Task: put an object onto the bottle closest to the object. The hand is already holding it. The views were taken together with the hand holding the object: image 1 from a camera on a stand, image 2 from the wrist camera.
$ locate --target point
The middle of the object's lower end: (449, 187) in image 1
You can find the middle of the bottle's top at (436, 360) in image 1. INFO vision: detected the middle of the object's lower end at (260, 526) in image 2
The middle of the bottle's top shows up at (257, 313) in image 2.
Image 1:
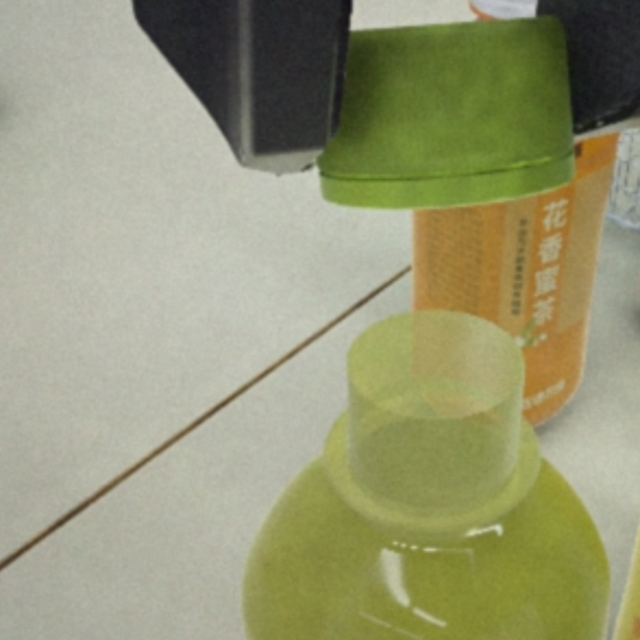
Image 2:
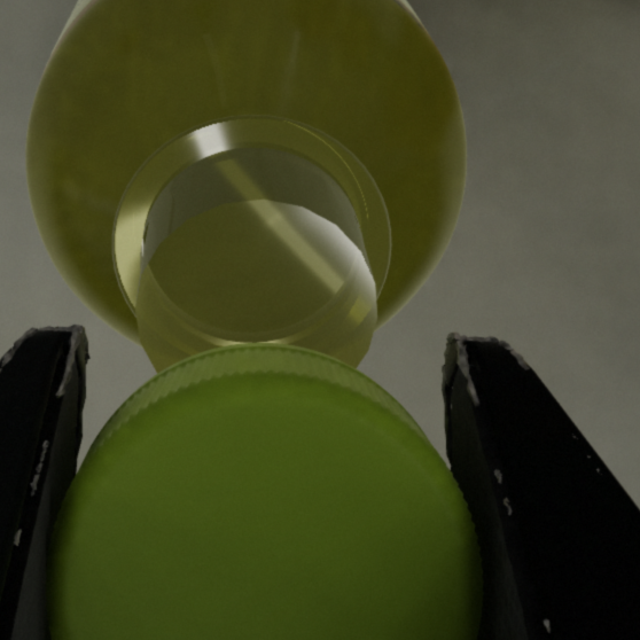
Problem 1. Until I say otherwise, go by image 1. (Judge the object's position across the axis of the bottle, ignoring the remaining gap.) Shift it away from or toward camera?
Away
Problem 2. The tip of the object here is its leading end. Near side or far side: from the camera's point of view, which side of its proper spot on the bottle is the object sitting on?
Near side
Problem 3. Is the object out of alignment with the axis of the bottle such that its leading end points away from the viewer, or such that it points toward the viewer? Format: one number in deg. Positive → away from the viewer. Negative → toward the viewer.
-20
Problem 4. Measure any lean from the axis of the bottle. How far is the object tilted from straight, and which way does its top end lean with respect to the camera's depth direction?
20 degrees, top end away from the camera
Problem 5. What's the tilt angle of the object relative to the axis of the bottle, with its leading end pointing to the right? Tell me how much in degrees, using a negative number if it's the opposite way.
7
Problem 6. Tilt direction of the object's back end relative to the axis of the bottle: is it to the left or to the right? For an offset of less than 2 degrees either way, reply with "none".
Left
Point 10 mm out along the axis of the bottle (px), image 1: (438, 300)
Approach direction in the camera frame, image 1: [-0.08, 0.80, 0.60]
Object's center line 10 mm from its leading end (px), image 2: (262, 561)
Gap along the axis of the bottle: 29.1 mm
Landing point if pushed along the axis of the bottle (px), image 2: (252, 354)
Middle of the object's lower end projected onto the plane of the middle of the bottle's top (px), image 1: (443, 381)
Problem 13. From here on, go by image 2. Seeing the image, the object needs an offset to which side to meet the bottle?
The right
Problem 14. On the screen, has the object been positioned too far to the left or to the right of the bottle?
It has been positioned too far to the left.
